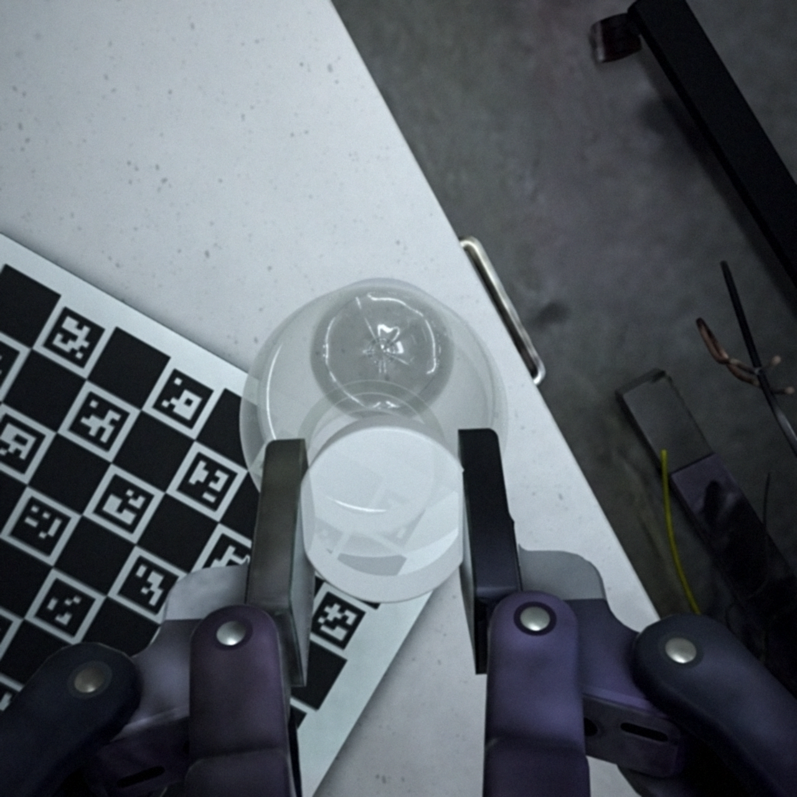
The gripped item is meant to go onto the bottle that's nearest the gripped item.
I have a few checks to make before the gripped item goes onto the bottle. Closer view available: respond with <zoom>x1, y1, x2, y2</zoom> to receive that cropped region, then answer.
<zoom>190, 310, 510, 630</zoom>
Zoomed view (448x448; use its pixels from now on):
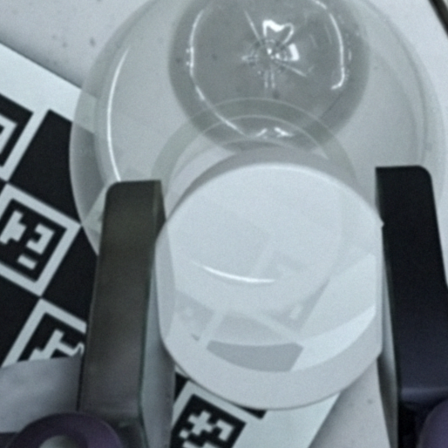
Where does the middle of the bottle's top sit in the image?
(253, 206)
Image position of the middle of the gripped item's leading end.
(275, 260)
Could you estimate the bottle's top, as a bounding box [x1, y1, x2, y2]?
[145, 99, 360, 310]
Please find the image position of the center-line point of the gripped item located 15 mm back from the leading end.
(274, 283)
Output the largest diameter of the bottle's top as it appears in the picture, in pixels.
216 px
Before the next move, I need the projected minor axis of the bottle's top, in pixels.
210 px
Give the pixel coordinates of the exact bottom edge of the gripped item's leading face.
(275, 372)
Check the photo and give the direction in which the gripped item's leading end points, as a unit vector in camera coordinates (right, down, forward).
[0.00, -0.08, 1.00]
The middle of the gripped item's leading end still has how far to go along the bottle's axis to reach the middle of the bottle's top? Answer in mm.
Hard to tell from nearly end-on: about 18 to 40 mm. A look from the side would help.
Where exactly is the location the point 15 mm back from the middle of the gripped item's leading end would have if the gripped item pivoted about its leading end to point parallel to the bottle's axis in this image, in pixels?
(274, 290)
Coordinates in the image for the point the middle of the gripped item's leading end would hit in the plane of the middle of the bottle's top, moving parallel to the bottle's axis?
(276, 210)
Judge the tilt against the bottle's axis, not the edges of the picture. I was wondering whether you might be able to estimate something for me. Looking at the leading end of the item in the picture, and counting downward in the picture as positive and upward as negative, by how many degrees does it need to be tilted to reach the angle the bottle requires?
-3°
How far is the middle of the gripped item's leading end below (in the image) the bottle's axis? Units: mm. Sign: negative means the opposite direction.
1
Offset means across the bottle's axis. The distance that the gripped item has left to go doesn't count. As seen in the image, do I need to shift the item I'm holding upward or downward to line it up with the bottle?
upward
